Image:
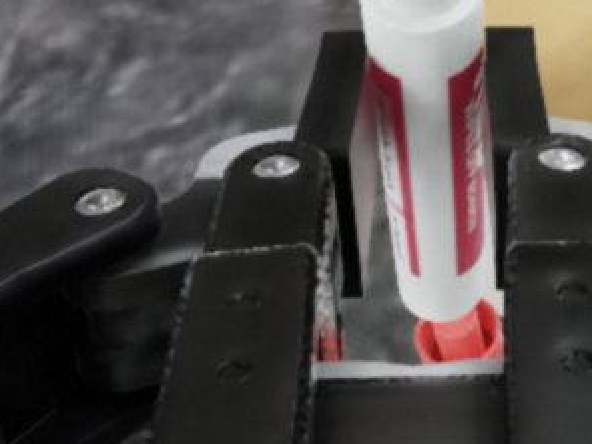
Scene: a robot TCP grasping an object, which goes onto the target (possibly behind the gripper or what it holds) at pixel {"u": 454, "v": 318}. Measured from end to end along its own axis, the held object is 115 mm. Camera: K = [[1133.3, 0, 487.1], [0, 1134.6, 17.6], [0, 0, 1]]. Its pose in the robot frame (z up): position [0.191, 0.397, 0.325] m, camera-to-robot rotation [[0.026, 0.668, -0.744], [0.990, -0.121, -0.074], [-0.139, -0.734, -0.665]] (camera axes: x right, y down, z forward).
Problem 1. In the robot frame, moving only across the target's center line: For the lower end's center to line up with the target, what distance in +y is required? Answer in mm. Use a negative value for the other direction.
-0.1

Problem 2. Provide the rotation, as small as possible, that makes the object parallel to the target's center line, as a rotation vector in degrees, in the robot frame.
[8, -9, 0]

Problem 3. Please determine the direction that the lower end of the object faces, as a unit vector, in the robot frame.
[-0.16, -0.13, -0.98]

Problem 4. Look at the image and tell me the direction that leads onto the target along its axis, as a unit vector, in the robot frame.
[0.00, 0.00, -1.00]

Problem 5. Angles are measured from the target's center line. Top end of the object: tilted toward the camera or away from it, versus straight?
Toward

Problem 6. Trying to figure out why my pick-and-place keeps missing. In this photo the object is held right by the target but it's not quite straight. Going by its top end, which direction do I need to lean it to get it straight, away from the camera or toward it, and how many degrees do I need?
Away from the camera, 11°

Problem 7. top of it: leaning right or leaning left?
right

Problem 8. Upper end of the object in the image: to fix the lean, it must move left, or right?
left
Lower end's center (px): (441, 284)
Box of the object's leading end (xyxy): [399, 246, 483, 324]
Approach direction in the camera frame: [0.14, 0.73, 0.66]
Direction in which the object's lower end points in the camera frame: [0.00, 0.63, 0.78]
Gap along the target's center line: 16.9 mm
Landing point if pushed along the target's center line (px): (455, 330)
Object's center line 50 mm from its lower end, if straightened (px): (392, 114)
